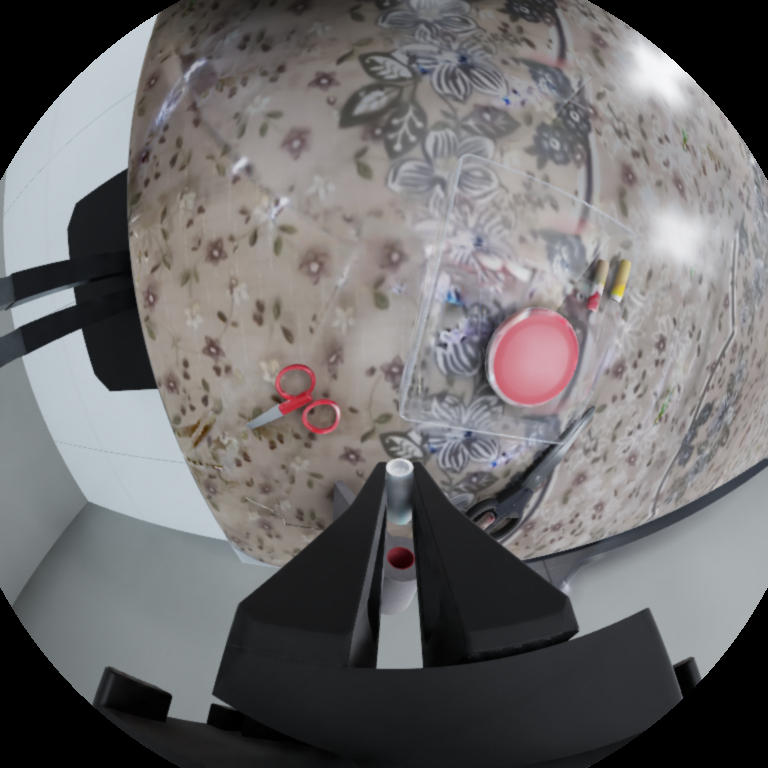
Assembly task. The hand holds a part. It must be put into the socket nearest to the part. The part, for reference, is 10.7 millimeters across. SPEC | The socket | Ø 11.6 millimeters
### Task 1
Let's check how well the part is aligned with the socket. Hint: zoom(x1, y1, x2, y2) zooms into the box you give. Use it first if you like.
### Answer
zoom(280, 450, 450, 620)
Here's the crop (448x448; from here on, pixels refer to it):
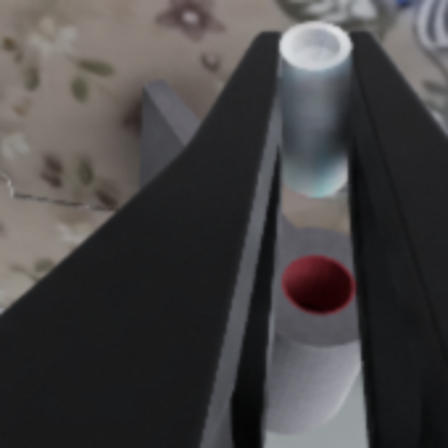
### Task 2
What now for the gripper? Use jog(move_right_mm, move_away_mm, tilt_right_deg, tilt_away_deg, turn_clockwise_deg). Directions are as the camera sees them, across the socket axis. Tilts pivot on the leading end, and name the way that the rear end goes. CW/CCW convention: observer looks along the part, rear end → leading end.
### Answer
jog(5.8, -3.8, 8, 5, 0)
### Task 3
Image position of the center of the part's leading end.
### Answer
(314, 175)
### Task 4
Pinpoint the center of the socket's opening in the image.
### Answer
(318, 284)
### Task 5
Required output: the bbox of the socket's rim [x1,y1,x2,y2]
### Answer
[284, 257, 352, 312]
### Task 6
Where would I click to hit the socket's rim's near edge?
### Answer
(310, 311)
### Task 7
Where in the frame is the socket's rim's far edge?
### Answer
(326, 258)
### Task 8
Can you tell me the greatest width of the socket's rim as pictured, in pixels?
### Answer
68
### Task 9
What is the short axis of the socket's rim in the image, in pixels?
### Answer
54
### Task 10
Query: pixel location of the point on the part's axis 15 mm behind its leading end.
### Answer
(314, 112)
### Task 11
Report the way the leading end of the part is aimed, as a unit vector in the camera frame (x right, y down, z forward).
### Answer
[0.03, 0.89, 0.46]
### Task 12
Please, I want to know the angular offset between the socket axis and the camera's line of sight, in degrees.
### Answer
34
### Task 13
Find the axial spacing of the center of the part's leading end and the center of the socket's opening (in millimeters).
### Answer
24
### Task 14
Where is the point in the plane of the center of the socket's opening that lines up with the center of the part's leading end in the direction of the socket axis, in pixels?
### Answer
(291, 258)
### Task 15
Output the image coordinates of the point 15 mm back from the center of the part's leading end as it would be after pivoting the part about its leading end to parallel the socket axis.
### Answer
(331, 108)
